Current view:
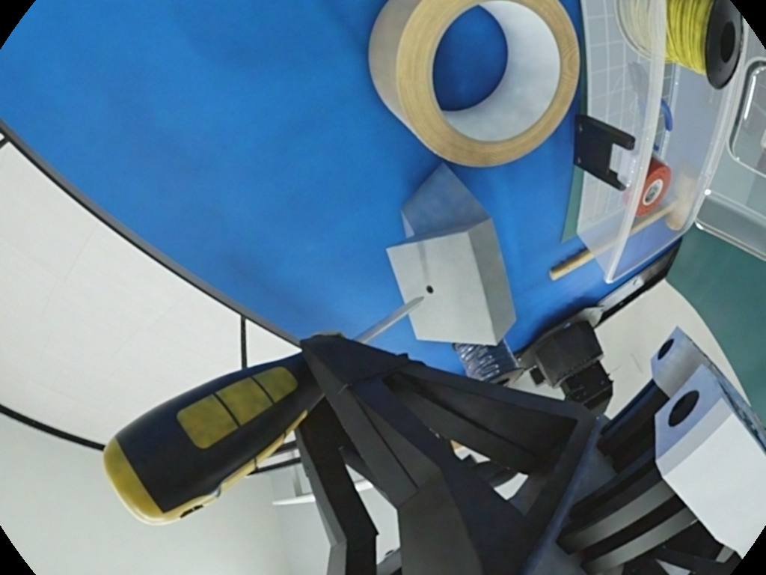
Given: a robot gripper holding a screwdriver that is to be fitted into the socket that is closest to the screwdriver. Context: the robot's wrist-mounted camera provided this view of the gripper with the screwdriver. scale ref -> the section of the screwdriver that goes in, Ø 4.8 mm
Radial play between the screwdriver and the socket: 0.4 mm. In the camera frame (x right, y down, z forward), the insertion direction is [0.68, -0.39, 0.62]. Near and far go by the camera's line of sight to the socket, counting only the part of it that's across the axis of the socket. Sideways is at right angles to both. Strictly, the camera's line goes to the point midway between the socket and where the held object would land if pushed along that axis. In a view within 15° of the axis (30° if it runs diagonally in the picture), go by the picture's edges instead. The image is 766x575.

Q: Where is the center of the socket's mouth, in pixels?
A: (429, 289)
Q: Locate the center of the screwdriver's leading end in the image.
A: (423, 297)
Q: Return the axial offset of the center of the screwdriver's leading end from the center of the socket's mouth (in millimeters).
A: 8.2
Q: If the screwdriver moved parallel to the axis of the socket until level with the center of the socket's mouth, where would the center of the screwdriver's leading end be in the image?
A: (431, 291)
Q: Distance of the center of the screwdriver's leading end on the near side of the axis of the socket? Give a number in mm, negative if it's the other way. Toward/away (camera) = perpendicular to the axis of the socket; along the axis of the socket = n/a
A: 0.4
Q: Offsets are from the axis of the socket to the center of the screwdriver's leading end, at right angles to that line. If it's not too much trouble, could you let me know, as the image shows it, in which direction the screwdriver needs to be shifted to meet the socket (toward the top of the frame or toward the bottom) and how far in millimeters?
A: Toward the top of the frame, 1.6 mm
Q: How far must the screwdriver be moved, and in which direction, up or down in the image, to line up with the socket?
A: 1.6 mm up
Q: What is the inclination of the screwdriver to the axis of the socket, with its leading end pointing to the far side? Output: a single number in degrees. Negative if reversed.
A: 18
